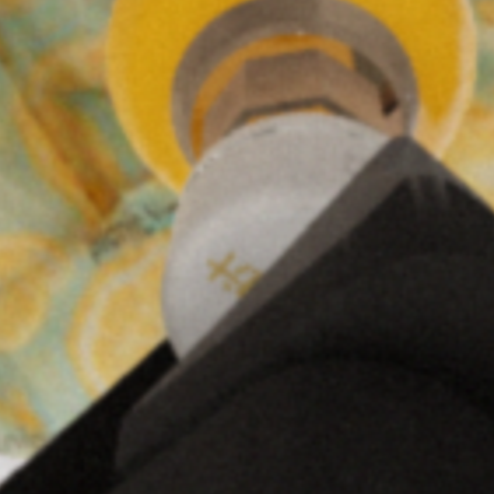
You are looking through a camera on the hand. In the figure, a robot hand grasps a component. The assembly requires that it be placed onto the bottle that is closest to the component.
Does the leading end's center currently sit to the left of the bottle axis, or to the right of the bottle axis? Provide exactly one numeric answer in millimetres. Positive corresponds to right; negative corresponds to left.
0
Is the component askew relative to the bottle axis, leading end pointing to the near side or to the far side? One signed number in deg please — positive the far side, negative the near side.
2
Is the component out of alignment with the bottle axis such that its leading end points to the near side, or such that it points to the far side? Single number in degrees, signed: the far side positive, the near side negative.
2
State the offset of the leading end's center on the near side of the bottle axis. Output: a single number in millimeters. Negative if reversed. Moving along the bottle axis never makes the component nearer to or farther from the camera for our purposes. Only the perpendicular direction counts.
0
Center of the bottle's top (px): (300, 186)
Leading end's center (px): (308, 230)
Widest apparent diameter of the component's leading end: 263 px
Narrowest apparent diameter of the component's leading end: 225 px
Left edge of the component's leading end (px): (177, 234)
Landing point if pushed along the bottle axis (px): (304, 188)
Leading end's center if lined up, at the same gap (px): (303, 228)
